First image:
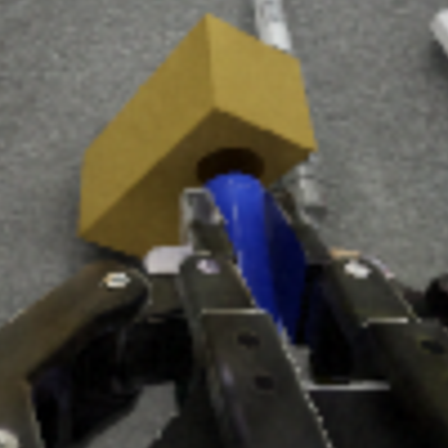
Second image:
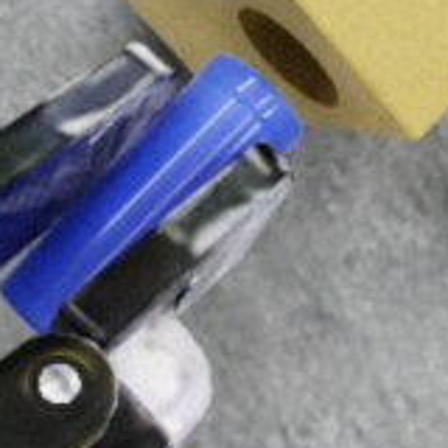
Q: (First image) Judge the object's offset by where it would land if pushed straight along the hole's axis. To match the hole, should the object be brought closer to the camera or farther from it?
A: Closer

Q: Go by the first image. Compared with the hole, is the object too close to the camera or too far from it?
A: Too far
